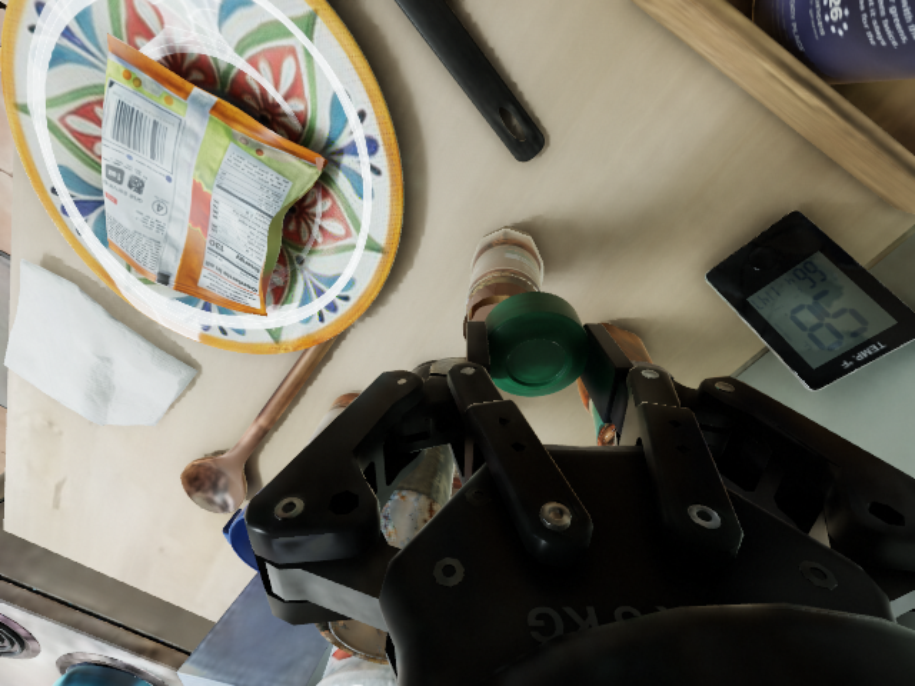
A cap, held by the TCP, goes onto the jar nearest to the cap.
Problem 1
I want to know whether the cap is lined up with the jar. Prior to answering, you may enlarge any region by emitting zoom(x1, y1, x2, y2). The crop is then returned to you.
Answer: zoom(430, 230, 640, 440)
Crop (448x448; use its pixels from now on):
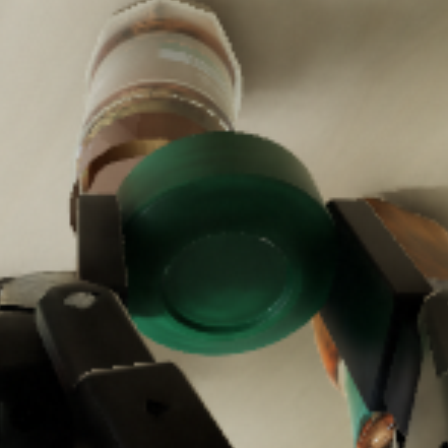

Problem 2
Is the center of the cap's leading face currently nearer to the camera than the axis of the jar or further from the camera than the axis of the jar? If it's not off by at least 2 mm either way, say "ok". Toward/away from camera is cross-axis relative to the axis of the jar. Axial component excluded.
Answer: Nearer

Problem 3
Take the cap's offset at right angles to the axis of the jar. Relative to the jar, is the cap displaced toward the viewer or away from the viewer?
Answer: Toward the viewer

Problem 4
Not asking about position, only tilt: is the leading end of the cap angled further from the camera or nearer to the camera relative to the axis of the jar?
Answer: Nearer

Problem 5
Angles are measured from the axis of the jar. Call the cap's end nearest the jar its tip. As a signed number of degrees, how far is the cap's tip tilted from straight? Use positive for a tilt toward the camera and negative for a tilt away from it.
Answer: +8°

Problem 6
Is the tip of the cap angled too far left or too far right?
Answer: Too far left

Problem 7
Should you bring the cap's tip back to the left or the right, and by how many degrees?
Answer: The right, 6°
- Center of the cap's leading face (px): [213, 221]
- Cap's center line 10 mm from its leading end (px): [220, 253]
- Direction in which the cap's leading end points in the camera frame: [0.02, -0.60, 0.80]
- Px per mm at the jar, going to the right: 4.7
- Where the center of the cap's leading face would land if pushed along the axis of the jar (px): [211, 182]
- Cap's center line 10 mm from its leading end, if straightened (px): [214, 246]
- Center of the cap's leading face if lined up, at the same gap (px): [145, 257]
